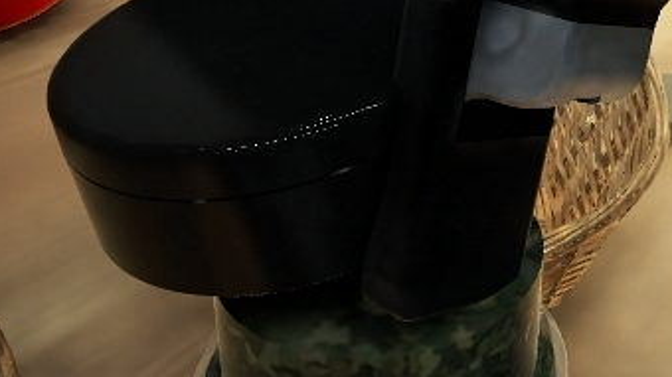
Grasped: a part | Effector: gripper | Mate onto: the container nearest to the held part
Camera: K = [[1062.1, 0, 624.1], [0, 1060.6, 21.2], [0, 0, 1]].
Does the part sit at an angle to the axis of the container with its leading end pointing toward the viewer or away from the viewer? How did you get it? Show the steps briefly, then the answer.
Leading end at (300, 161)
10 mm back along its center line: (282, 97)
If it were straight, that would be at (296, 94)
The difference has a component of 1.1 px toward the viewer
At about 3.93 px/mm, that's 1.1 / 3.93 = 0.3 mm
Its back end leans asin(0.3 / 10) = 2° that way, so its leading end points away from the viewer
Answer: away

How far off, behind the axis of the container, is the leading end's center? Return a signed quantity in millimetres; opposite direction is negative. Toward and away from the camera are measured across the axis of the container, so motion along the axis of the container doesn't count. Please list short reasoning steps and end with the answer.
Leading end at (300, 161), container at (382, 244)
Gap along the axis ≈ 7.6 mm
Pushed straight on, it lands at (303, 209)
Its miss has a component of 41.5 px away from the viewer
Scale that way ≈ 4.59 px/mm
Offset = 41.5 / 4.59 = 9.0 mm
Answer: 9.0

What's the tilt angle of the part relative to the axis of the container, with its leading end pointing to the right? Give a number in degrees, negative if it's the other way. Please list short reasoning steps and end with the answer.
Leading end at (300, 161)
10 mm back along its center line: (282, 97)
If it were straight, that would be at (296, 94)
The difference has a component of 13.6 px to the left
At about 8.33 px/mm, that's 13.6 / 8.33 = 1.6 mm
Its back end leans asin(1.6 / 10) = 9° that way, so its leading end points to the right
Answer: 9

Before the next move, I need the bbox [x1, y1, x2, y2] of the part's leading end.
[96, 61, 489, 298]

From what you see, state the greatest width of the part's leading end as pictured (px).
408 px

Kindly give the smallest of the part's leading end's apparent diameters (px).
215 px

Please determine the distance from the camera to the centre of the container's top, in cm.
14.3 cm

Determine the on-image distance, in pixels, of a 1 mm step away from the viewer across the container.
4.8

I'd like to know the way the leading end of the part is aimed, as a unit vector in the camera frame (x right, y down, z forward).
[0.07, 0.87, 0.49]

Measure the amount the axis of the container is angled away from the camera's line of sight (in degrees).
53 degrees
